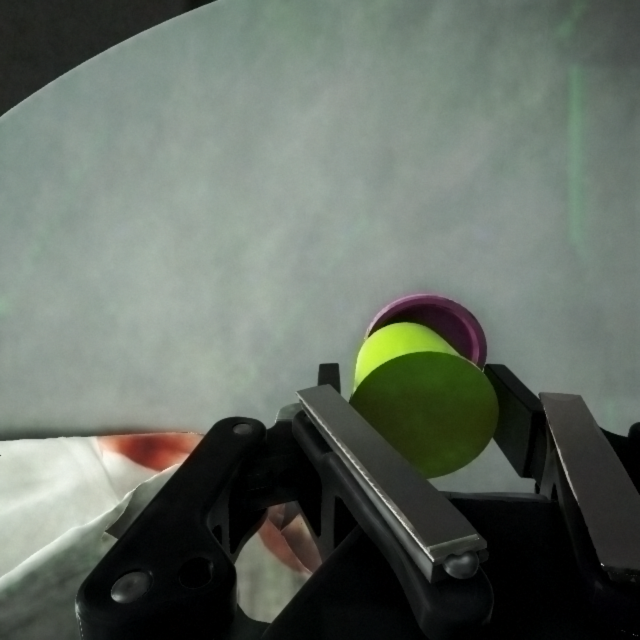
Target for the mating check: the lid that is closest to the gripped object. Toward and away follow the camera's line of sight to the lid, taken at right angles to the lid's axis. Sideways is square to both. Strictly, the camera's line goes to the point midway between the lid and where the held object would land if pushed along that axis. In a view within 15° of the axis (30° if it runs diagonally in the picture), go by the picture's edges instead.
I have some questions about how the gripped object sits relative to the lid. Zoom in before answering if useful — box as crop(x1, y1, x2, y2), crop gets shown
crop(220, 200, 520, 500)
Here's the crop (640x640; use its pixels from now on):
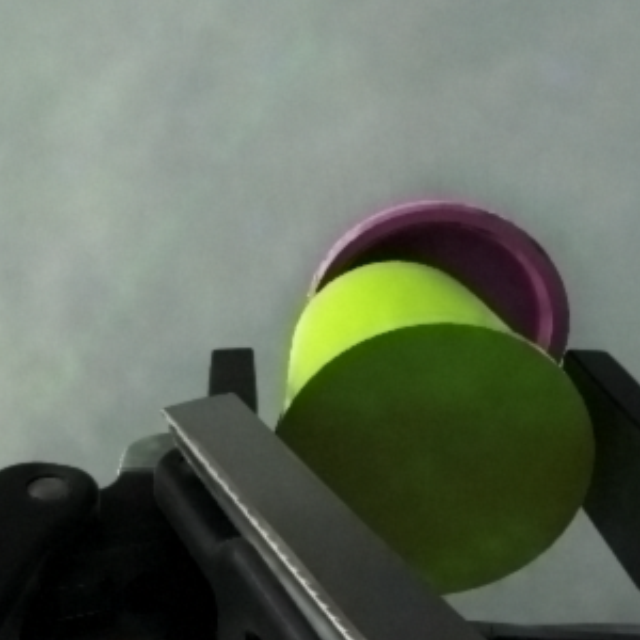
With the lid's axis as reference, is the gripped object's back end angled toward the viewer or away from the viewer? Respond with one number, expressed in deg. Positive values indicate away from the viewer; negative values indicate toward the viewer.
7
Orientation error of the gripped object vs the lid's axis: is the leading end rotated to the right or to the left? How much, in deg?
Left, 2°
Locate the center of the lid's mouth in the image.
(436, 326)
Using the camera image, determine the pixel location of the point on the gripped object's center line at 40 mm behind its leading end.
(435, 442)
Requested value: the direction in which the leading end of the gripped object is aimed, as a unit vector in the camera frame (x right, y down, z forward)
[0.00, -0.28, 0.96]
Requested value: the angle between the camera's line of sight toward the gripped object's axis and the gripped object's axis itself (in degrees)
24°
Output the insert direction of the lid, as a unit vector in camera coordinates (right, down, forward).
[0.08, -0.18, 0.98]
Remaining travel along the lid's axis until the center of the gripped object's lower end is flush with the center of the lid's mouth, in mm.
3.3 mm
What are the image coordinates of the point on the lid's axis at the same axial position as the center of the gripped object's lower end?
(438, 330)
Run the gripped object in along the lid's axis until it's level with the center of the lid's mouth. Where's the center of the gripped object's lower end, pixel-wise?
(387, 342)
